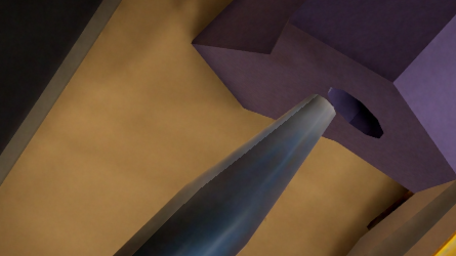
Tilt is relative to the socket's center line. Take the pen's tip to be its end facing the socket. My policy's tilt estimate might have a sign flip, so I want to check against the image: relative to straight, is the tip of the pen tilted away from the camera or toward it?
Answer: The tip is tilted away from the camera.
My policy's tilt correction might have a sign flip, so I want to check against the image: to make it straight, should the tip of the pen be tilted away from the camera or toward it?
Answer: The tip should be tilted toward the camera.
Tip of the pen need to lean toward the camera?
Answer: Yes
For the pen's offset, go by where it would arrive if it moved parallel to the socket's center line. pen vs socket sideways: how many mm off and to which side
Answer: 3.6 mm, left
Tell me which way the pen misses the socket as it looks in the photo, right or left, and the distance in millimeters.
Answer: Left, 3.6 millimeters
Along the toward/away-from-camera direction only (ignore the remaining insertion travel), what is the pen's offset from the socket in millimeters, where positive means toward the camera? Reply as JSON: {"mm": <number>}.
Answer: {"mm": 5.8}
